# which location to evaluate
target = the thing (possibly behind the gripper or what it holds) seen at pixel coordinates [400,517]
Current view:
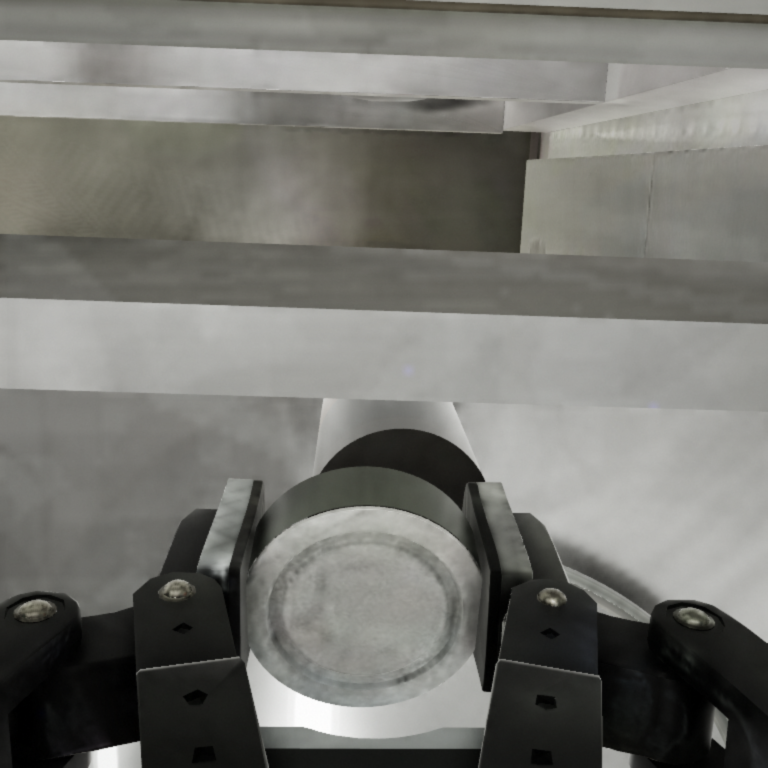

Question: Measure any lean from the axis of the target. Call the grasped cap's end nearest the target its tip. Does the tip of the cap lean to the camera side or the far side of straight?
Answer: It leans to the camera side, by 12°.

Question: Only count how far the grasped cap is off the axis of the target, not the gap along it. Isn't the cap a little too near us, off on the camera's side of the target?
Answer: Yes

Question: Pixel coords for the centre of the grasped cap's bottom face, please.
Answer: [363, 566]

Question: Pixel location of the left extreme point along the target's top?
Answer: [307, 525]

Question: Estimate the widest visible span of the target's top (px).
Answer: 186

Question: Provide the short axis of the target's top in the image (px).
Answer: 173

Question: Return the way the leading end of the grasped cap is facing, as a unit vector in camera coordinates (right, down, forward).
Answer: [-0.04, -0.42, 0.91]

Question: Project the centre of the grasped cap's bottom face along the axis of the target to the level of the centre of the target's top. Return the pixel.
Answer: [361, 492]

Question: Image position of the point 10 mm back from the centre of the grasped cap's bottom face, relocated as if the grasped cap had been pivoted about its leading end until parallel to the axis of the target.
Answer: [364, 591]

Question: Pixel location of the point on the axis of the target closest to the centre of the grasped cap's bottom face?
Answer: [411, 595]
